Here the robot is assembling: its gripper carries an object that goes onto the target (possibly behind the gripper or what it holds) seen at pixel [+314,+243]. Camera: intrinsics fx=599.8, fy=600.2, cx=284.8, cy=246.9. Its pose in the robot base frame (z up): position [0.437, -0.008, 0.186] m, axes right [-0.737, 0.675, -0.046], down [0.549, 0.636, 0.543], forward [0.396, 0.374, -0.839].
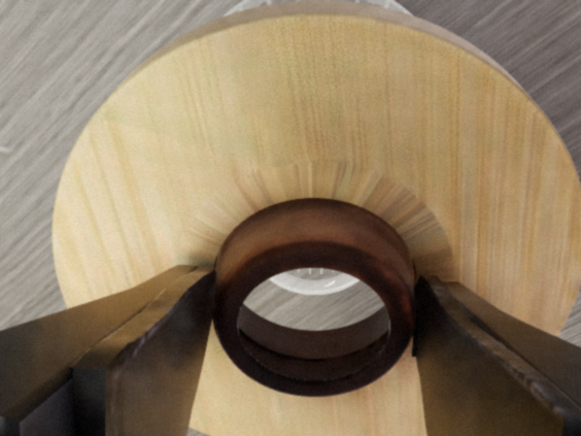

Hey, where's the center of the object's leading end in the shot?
(313, 257)

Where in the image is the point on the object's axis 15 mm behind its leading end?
(313, 294)

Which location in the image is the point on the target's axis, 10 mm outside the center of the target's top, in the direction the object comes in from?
(314, 265)

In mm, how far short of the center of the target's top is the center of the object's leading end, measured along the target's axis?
2.1 mm

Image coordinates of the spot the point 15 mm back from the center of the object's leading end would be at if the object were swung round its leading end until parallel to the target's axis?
(313, 294)

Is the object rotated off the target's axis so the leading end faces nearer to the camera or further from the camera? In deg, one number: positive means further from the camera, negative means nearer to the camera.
0

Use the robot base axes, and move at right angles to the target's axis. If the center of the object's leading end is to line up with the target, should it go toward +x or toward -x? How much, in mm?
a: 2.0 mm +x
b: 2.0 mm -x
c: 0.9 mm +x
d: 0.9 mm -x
b

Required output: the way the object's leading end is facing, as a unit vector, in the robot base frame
[0.00, 0.00, -1.00]

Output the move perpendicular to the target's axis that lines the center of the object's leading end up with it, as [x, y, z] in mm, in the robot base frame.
[-2.0, -2.2, 0.0]

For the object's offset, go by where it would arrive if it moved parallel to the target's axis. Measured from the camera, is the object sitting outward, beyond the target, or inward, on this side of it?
Outward

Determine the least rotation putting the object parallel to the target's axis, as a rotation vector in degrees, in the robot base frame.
[0, 0, 0]

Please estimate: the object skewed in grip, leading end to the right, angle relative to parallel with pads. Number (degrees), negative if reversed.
0
